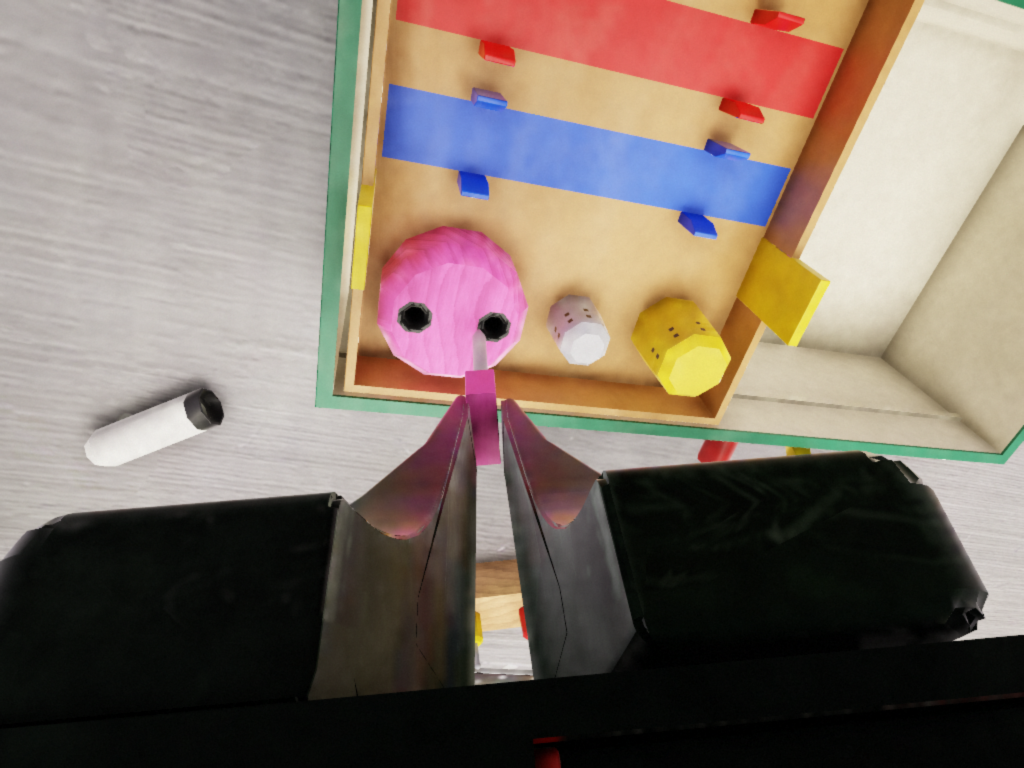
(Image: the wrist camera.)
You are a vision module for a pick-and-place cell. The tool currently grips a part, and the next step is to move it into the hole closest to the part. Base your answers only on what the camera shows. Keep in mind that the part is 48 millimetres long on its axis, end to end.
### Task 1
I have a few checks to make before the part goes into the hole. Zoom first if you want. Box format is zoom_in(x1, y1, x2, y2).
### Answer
zoom_in(430, 300, 540, 410)
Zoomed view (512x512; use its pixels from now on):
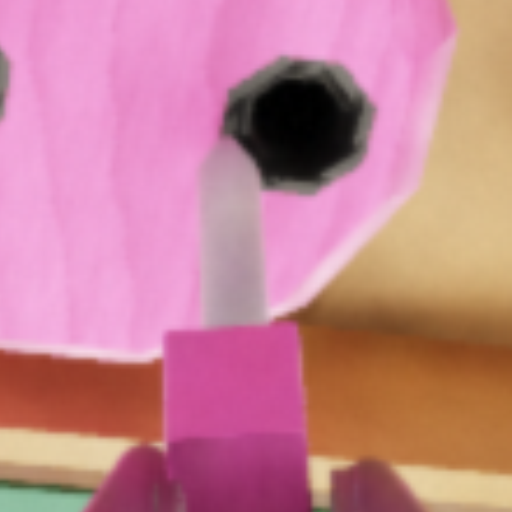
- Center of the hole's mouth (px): (297, 127)
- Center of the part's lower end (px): (226, 146)
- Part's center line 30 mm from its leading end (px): (240, 409)
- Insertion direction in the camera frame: [-0.15, -0.55, 0.82]
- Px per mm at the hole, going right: 15.3
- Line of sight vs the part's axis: 29 degrees
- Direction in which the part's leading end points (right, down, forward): [-0.07, -0.56, 0.82]
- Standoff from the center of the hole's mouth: 2 mm
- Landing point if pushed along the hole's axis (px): (223, 133)
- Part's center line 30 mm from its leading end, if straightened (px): (283, 402)

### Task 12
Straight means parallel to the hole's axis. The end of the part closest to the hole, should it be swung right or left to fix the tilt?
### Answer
It should be swung left.
